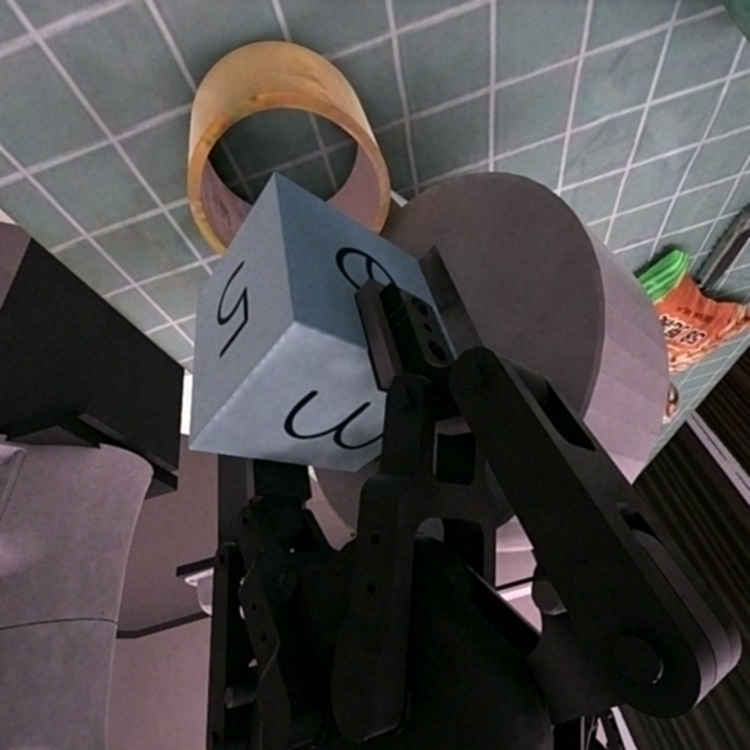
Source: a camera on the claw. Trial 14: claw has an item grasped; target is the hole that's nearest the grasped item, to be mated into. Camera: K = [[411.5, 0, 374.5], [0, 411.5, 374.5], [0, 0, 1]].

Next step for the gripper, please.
Move the item 7 mm up in the image and 3 mm towards the camera. Then slide it straight in.
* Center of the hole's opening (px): [405, 352]
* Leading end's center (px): [386, 363]
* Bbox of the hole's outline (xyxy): [345, 244, 498, 463]
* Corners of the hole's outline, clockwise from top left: [434, 244], [498, 376], [374, 463], [345, 337]
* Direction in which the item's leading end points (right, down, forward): [0.75, 0.25, 0.62]
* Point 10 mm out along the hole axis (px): [388, 346]
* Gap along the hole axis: 5 mm
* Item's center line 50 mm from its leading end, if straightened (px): [281, 327]
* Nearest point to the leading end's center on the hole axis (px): [396, 349]
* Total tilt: 1 degree
